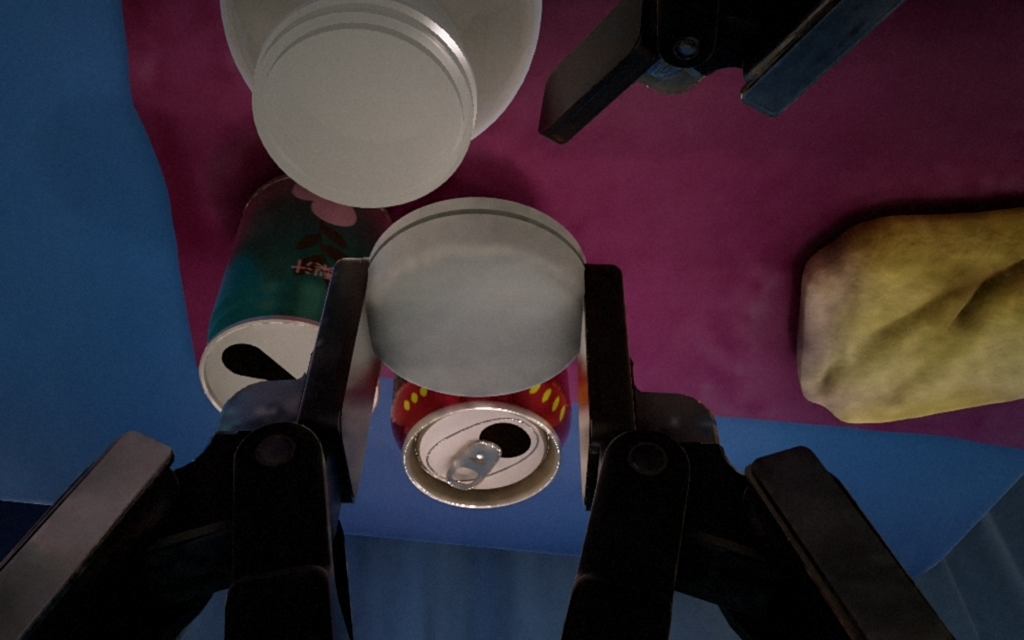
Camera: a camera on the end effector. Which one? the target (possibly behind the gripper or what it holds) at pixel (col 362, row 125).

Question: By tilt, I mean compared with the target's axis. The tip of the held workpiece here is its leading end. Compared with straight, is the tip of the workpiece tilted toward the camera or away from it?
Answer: The tip is tilted 6° toward the camera.

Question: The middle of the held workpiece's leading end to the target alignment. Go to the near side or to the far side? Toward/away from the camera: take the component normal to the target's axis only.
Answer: near side
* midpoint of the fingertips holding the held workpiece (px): (480, 294)
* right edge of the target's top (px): (464, 134)
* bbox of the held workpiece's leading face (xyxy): [366, 196, 587, 352]
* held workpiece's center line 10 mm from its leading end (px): (477, 323)
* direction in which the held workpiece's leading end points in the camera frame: [-0.02, -0.74, 0.67]
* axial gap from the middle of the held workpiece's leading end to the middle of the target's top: 16 mm
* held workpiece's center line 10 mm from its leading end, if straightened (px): (478, 319)
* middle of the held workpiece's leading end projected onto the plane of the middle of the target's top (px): (477, 227)
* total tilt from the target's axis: 6 deg
